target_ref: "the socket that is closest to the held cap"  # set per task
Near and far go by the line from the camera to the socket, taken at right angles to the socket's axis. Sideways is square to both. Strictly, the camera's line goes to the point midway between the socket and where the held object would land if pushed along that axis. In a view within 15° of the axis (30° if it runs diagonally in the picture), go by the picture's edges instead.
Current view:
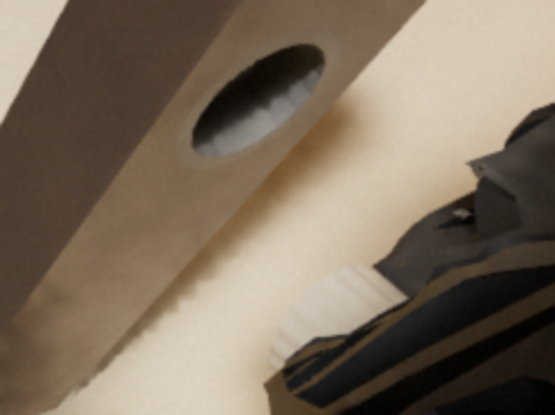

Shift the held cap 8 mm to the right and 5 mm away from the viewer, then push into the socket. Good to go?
No. Tilt the held cap's rear end 15° to the left and 22° away from the viewer, pivoting on its leading end. Then make that move, and guide it straight in.
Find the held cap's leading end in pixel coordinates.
(326, 328)
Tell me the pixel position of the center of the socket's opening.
(258, 104)
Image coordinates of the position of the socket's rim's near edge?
(239, 73)
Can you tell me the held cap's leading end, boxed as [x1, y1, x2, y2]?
[268, 265, 383, 387]
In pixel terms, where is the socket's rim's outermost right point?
(324, 54)
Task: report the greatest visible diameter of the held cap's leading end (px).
148
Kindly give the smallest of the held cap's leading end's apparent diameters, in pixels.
78
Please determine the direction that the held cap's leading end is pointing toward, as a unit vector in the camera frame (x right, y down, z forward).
[-0.51, -0.56, 0.66]
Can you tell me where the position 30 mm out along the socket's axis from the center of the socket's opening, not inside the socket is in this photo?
(407, 309)
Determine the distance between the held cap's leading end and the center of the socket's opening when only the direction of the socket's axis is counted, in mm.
28
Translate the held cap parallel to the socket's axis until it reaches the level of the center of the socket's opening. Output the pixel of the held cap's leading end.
(190, 130)
